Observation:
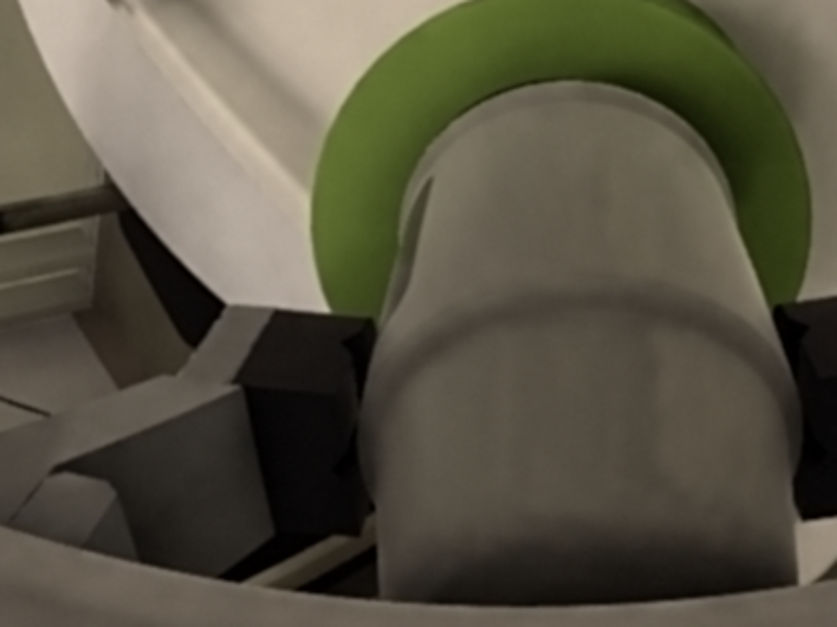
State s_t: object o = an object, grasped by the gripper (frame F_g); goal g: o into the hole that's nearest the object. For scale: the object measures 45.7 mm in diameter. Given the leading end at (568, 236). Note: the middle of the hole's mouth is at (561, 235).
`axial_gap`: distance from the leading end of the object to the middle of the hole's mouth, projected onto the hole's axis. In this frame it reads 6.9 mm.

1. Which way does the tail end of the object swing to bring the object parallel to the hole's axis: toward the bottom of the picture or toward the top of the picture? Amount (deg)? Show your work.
Leading end at (568, 236)
50 mm back along its center line: (581, 463)
If it were straight, that would be at (576, 366)
The difference has a component of 102.7 px toward the bottom of the picture
At about 10.07 px/mm, that's 102.7 / 10.07 = 10.2 mm
Its tail end leans asin(10.2 / 50) = 12° that way, so its leading end points toward the top of the picture
Answer: 12 degrees up
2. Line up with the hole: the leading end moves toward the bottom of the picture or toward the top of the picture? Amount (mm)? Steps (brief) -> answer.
Leading end at (568, 236), hole at (561, 235)
Gap along the axis ≈ 6.9 mm
Pushed straight in, it lands at (567, 226)
Its miss has a component of 8.8 px toward the top of the picture
Scale that way ≈ 6.53 px/mm
Offset = 8.8 / 6.53 = 1.3 mm
Answer: 1.3 mm down
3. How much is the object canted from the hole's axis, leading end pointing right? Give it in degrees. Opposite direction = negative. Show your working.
Leading end at (568, 236)
50 mm back along its center line: (581, 463)
If it were straight, that would be at (576, 366)
The difference has a component of 6.3 px right
At about 11.94 px/mm, that's 6.3 / 11.94 = 0.5 mm
Its tail end leans asin(0.5 / 50) = 1° that way, so its leading end points left
Answer: -1
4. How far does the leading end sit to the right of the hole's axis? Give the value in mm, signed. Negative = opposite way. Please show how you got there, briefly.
Leading end at (568, 236), hole at (561, 235)
Gap along the axis ≈ 6.9 mm
Pushed straight in, it lands at (567, 226)
Its miss has a component of 5.5 px right
Scale that way ≈ 6.93 px/mm
Offset = 5.5 / 6.93 = 0.8 mm
Answer: 0.8
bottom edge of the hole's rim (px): (561, 379)
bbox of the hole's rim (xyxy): [402, 79, 721, 379]
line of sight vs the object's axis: 25 degrees
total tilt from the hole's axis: 12 degrees
